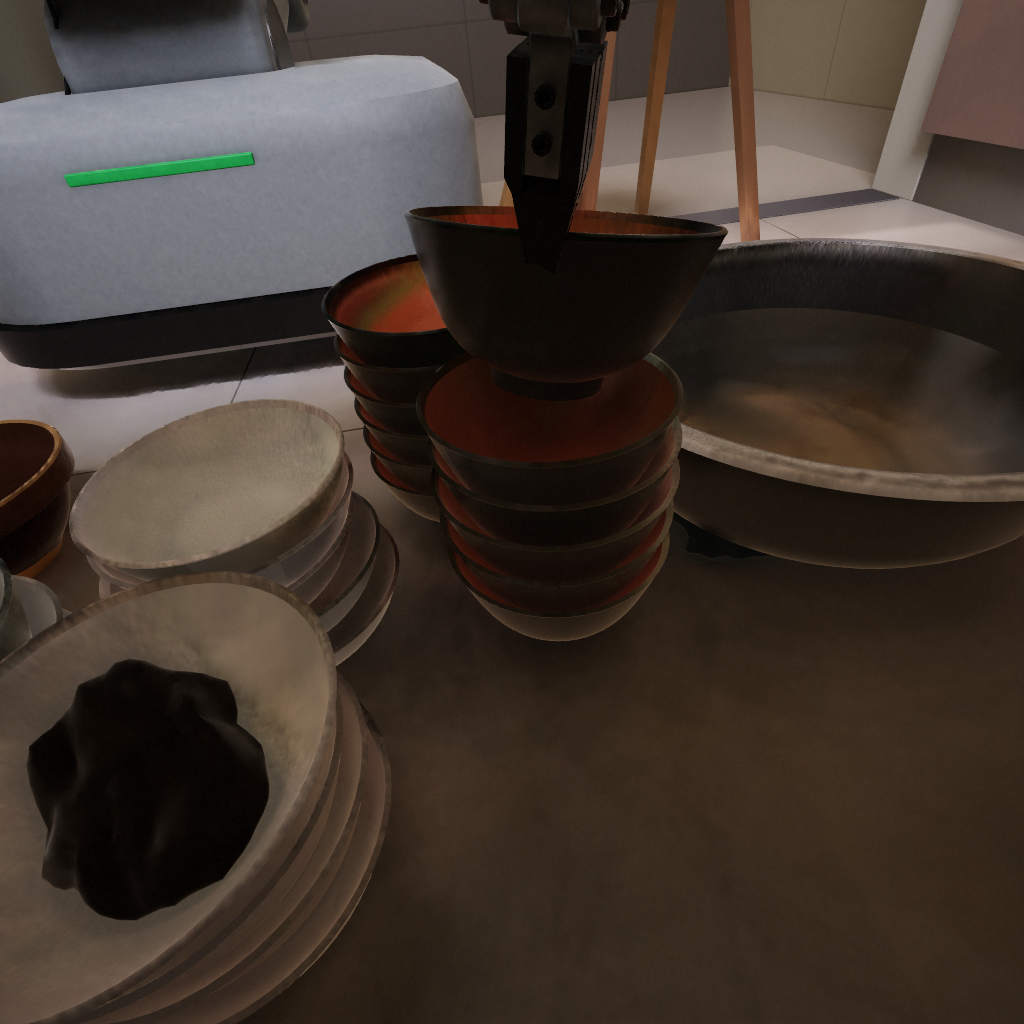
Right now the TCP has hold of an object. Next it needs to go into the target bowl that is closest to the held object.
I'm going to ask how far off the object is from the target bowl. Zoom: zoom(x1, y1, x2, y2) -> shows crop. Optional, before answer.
zoom(340, 140, 810, 610)
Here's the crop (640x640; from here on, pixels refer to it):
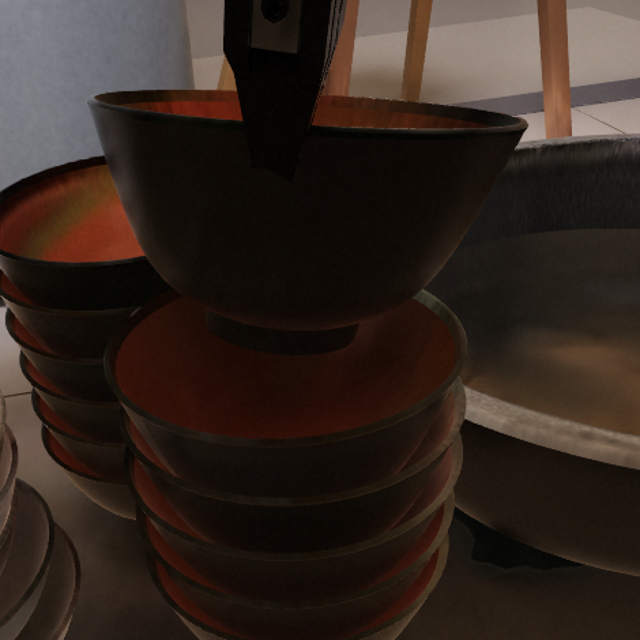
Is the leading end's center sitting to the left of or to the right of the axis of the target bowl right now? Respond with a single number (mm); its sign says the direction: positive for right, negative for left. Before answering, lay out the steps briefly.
Leading end at (280,326), target bowl at (282,338)
Gap along the axis ≈ 7.5 mm
Pushed straight in, it lands at (281,346)
Its miss has a component of 0.8 px left
Scale that way ≈ 2.93 px/mm
Offset = 0.8 / 2.93 = 0.3 mm
So: -0.3
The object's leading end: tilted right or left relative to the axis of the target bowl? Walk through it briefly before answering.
Leading end at (280,326)
30 mm back along its center line: (290,233)
If it were straight, that would be at (276,238)
The difference has a component of 14.0 px right
At about 3.25 px/mm, that's 14.0 / 3.25 = 4.3 mm
Its top leans asin(4.3 / 30) = 8° that way, so its leading end points left
So: left
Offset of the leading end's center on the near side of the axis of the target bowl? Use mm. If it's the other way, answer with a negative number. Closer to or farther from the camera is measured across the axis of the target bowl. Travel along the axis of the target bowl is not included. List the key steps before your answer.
Leading end at (280,326), target bowl at (282,338)
Gap along the axis ≈ 7.5 mm
Pushed straight in, it lands at (281,346)
Its miss has a component of 8.1 px to the near side
Scale that way ≈ 1.45 px/mm
Offset = 8.1 / 1.45 = 5.6 mm
So: +5.6
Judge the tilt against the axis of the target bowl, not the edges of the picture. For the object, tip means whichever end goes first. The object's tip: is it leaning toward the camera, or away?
toward
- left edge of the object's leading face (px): (205,321)
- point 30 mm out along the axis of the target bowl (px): (278,254)
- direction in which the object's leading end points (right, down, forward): [-0.06, 0.84, 0.54]
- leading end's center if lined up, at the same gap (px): (281,318)
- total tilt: 12°
